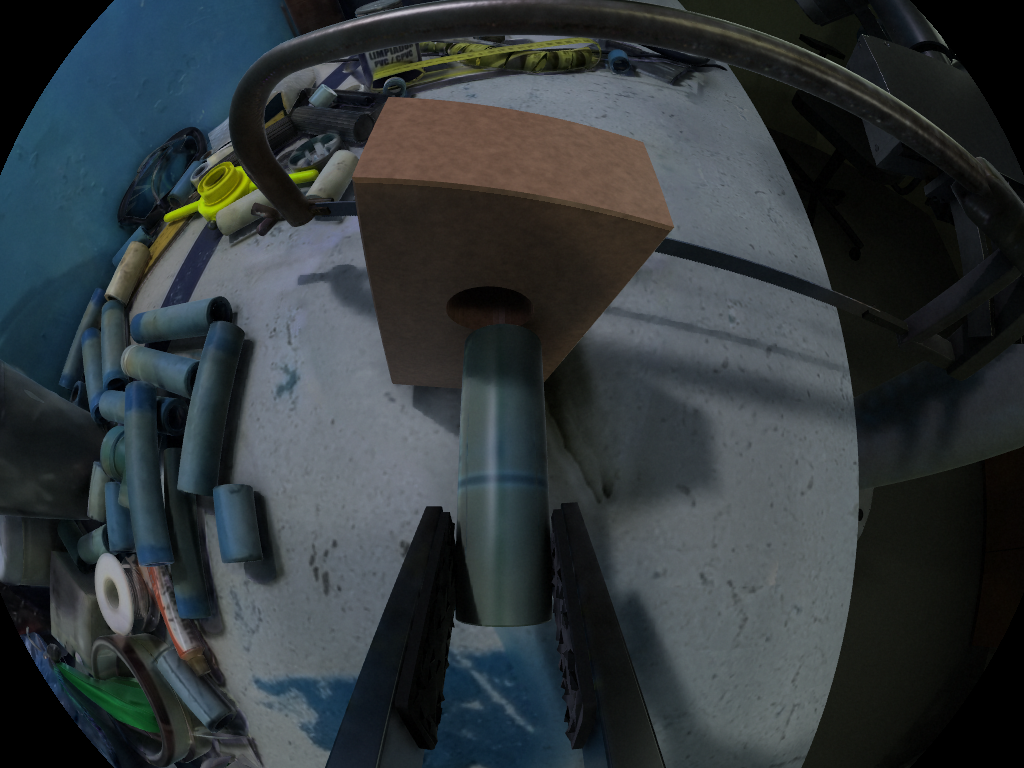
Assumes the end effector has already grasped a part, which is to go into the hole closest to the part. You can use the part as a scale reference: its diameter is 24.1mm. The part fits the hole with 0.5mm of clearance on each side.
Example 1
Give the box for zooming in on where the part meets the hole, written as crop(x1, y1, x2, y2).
crop(270, 220, 740, 690)
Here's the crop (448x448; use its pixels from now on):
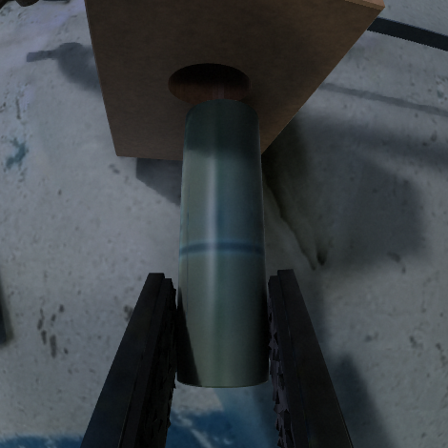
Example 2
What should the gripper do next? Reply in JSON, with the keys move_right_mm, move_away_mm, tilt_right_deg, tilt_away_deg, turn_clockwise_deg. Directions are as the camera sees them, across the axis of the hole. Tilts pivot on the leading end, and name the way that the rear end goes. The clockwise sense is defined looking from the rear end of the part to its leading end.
{"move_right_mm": -4.1, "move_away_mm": -13.9, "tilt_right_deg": 0, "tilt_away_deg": 8, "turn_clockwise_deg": 0}
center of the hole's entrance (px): [209, 86]
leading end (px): [222, 119]
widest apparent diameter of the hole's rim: 84 px
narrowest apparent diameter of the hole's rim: 43 px
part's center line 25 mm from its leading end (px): [222, 190]
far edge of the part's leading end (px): [221, 138]
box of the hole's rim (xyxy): [167, 63, 251, 106]
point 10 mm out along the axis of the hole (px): [208, 116]
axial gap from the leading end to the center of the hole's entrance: 4.4 mm
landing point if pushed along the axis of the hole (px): [222, 108]
